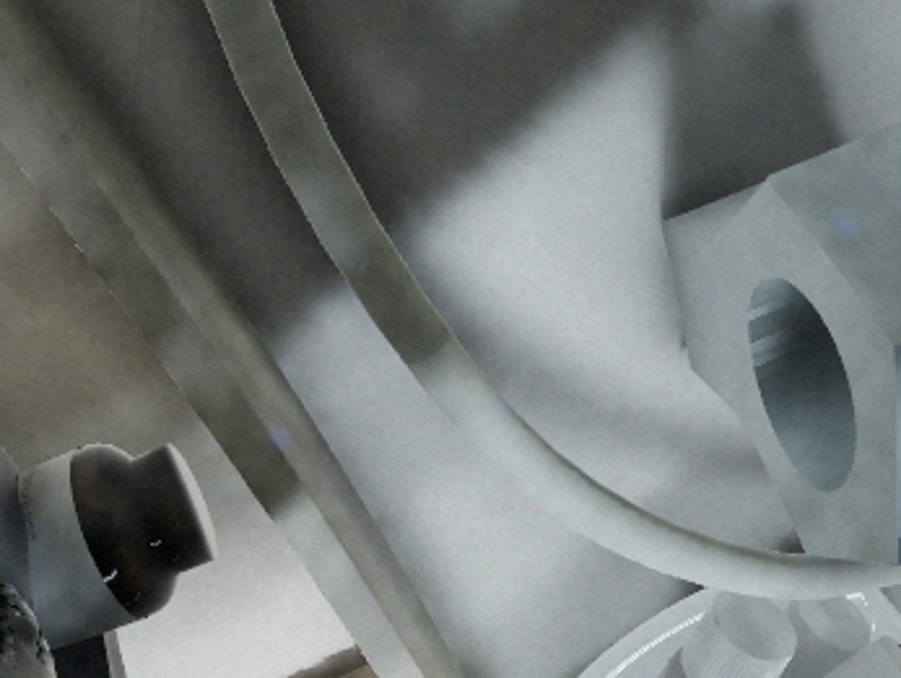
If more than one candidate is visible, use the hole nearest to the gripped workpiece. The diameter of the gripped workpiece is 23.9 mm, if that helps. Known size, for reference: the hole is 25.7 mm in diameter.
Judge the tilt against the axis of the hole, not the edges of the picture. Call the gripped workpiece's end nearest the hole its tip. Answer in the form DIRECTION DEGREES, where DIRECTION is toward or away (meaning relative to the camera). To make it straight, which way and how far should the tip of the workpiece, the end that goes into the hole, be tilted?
toward 5

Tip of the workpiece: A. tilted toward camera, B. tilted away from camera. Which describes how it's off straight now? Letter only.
B

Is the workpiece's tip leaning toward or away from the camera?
It's leaning away from the camera.

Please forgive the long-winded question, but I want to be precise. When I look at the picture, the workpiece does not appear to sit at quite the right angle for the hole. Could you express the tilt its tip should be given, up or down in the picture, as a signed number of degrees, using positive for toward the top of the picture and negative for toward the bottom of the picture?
-6°

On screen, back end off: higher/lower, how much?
Lower, 6°

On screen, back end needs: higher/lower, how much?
Higher, 6°

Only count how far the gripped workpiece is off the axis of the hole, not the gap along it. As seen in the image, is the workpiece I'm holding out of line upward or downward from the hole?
upward

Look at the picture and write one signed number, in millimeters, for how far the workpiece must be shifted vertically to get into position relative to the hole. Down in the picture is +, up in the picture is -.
+11 mm

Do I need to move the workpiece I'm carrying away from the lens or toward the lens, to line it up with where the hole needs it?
I need to move it toward the lens.

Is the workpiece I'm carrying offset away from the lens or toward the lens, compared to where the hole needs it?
It's offset away from the lens.

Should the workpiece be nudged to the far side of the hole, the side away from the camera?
No
